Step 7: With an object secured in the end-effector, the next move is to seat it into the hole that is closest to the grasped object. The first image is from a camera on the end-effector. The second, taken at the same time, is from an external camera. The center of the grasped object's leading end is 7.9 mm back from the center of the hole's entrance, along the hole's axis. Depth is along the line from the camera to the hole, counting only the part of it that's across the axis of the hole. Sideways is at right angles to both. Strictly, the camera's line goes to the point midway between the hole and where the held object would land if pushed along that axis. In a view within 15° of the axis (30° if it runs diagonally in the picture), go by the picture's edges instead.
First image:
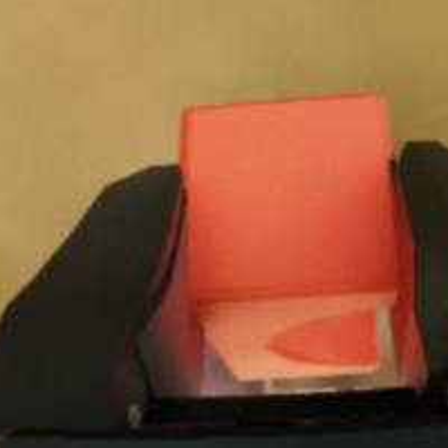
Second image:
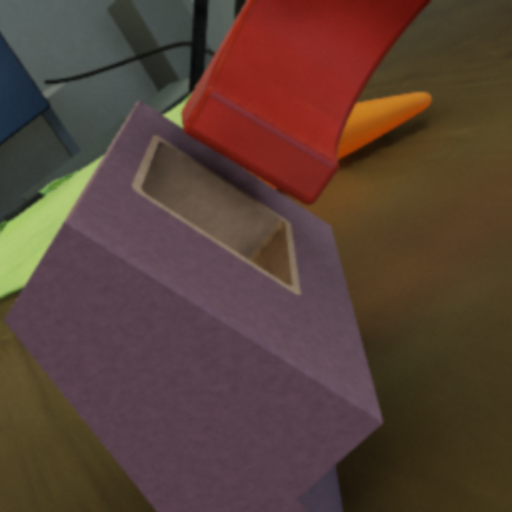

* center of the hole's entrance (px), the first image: (345, 315)
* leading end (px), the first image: (302, 309)
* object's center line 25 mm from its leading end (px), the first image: (295, 271)
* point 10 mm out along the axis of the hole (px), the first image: (352, 301)
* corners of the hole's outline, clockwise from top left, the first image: (268, 247), (409, 247), (423, 386), (272, 390)
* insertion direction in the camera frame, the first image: [-0.05, 0.41, 0.91]
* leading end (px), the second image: (239, 158)
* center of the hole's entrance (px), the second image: (220, 207)
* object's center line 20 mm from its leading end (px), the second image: (295, 71)
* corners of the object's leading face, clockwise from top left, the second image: (178, 114), (288, 179), (312, 209), (180, 132)
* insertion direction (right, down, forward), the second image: [-0.49, 0.70, 0.52]
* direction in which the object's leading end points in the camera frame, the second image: [-0.48, 0.79, 0.39]
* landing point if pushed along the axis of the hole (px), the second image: (218, 187)
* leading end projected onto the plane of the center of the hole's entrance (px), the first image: (299, 320)
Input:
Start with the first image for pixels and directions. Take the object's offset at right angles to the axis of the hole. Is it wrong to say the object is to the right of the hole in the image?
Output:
Yes
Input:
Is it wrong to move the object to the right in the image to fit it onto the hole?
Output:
No
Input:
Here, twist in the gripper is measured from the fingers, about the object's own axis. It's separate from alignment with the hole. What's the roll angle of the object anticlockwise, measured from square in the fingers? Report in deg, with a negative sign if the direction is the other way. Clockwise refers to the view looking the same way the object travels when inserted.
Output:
0
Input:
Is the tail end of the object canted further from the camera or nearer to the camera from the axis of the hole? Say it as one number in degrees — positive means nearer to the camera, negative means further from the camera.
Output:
6
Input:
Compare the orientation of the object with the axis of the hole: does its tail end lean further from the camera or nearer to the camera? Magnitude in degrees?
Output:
nearer, 6°
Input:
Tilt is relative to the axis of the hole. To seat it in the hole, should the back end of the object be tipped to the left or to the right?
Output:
right
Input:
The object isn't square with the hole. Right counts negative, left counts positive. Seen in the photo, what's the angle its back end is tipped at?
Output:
7°
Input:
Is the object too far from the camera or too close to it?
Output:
Too close to the camera, by 5.3 mm.
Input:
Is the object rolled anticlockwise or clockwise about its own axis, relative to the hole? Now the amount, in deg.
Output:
anticlockwise, 1°
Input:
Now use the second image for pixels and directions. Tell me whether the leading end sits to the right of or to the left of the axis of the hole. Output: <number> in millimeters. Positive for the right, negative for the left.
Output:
-2.9
